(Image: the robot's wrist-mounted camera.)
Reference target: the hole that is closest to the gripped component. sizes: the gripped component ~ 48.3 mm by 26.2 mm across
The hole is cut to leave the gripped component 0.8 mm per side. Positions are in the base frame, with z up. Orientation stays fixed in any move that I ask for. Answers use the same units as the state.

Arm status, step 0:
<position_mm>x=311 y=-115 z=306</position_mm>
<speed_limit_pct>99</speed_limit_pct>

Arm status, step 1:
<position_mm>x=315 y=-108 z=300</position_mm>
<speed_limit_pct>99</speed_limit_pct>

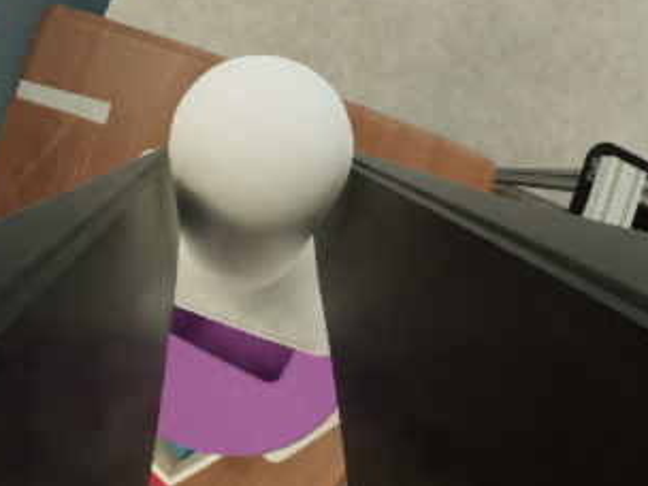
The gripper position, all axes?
x=315 y=-108 z=300

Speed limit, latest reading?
99%
